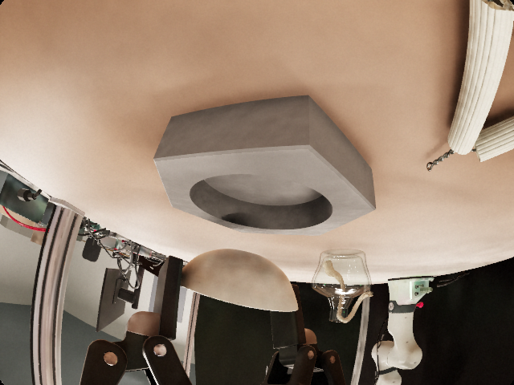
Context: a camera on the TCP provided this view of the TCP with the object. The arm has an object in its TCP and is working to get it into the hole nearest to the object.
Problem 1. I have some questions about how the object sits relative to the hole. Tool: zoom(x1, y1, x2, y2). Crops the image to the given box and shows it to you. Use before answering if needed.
zoom(50, 85, 350, 385)
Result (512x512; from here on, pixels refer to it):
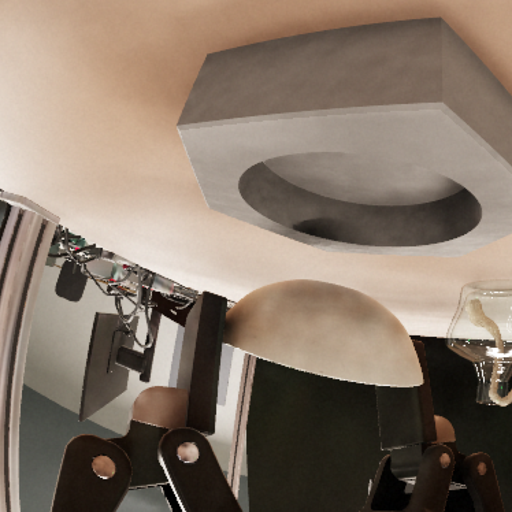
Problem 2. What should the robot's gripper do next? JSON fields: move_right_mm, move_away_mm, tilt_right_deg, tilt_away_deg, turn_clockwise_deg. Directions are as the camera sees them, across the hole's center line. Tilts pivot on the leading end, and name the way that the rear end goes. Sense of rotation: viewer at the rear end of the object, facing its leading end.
{"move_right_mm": 4.1, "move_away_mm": -27.6, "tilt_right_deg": 5, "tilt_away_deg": -1, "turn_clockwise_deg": 0}
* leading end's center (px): [333, 286]
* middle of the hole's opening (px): [358, 213]
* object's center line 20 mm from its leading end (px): [319, 347]
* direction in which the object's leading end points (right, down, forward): [0.21, -0.90, 0.39]
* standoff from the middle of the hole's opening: 16.1 mm
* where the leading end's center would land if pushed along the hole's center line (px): [340, 238]
